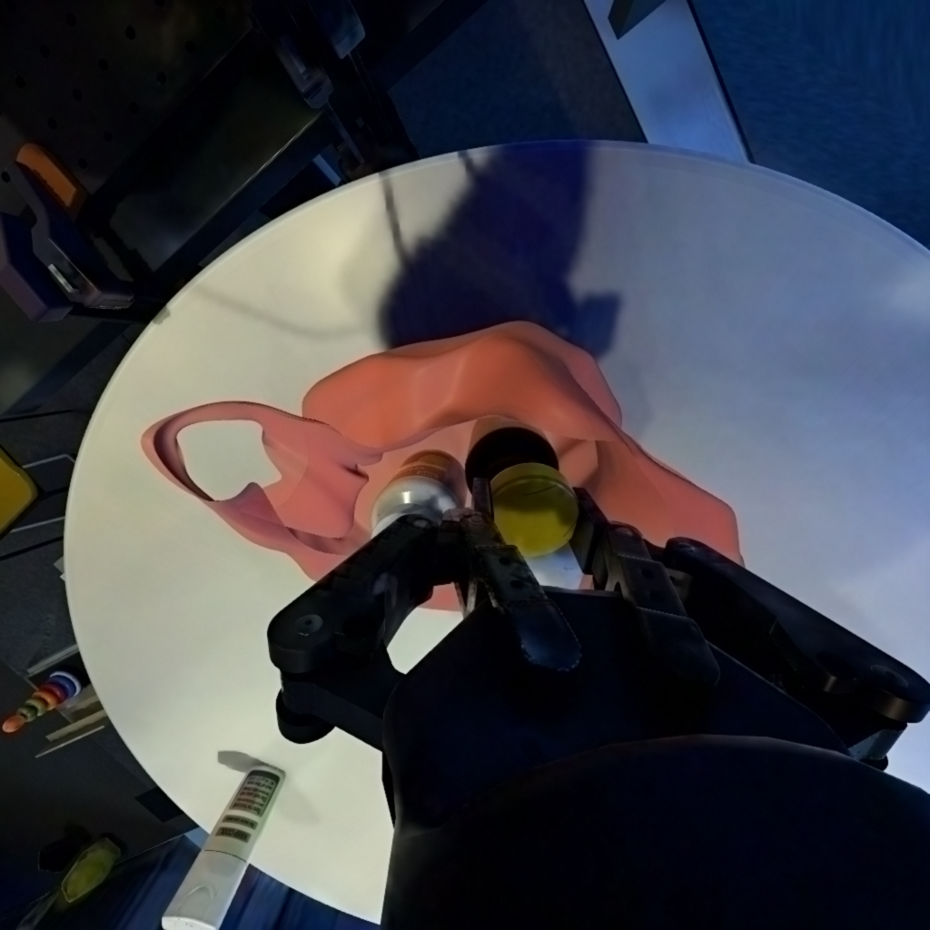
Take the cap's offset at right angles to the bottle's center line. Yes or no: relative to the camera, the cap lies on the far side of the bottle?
Yes
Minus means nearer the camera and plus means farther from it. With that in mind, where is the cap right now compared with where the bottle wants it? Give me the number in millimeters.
+3.7 mm
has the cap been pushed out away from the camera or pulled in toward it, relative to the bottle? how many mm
pushed out away from the camera, 3.7 mm
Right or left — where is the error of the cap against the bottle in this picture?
Right
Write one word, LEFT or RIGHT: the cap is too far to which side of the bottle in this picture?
RIGHT
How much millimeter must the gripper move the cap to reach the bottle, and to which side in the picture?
5.1 mm to the left
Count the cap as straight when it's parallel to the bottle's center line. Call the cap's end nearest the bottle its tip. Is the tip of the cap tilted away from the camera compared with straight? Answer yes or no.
no
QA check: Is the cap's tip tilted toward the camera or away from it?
The tip is tilted 11° toward the camera.
